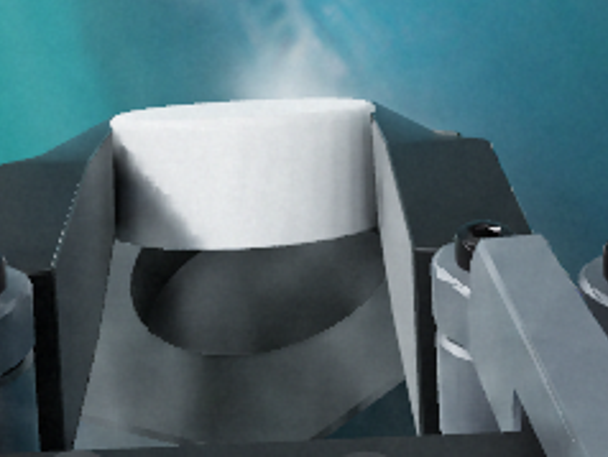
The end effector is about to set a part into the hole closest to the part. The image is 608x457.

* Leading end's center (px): (248, 225)
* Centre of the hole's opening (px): (263, 252)
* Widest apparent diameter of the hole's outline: 275 px
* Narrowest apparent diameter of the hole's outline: 175 px
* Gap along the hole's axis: 10.4 mm
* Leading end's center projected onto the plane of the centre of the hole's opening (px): (264, 289)
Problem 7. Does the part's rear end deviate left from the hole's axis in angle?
No
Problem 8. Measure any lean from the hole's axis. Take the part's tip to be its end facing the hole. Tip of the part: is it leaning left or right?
Left.
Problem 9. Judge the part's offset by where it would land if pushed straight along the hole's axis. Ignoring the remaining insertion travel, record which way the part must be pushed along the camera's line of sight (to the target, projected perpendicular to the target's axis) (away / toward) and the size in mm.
Away, 7.8 mm
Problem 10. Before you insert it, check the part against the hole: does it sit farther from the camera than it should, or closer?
Closer
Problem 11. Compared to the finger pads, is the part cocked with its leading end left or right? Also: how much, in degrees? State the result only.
0.0°
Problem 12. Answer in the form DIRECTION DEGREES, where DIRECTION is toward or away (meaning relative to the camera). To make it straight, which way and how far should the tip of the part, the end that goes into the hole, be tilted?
away 26.8
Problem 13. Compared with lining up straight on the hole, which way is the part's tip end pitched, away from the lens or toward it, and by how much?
Toward the lens, 26.8°
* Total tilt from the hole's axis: 29.3°
